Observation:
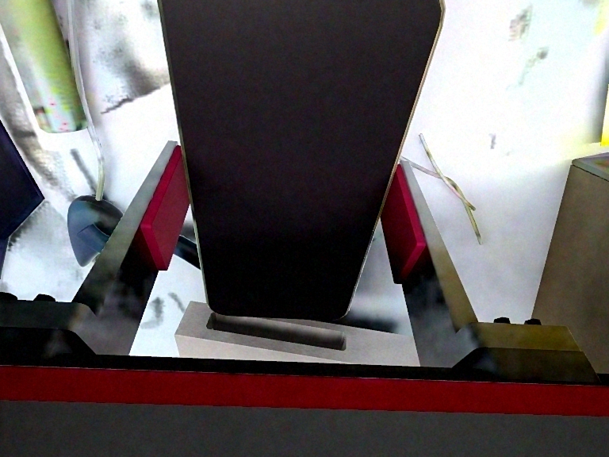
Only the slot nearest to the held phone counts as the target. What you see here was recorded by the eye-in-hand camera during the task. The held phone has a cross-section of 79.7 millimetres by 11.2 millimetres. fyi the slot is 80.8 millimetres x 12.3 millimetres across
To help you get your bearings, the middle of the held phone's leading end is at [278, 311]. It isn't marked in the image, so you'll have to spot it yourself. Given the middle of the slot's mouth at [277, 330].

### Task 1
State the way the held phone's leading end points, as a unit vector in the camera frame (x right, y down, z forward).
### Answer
[-0.10, 0.74, 0.66]
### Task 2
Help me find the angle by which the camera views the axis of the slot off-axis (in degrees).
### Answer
32.0
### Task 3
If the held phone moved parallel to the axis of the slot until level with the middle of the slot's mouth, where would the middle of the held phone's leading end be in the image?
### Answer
[277, 317]
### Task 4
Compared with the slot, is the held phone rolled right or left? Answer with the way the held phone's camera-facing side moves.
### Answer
right
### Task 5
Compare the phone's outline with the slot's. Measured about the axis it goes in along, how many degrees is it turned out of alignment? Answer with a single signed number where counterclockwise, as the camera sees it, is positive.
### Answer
+7.1 degrees
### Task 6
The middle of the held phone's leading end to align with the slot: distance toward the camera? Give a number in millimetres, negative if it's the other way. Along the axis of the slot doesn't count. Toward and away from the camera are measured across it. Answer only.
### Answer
9
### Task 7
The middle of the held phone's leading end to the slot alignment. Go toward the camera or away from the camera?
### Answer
toward
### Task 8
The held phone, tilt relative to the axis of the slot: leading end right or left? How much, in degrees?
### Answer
0.6° right
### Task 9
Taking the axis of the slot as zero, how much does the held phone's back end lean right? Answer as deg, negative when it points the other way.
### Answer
-0.6
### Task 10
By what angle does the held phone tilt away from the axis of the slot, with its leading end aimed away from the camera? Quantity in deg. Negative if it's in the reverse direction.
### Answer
1.0
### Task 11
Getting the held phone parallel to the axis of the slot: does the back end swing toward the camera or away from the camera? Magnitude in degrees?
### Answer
1.0° away
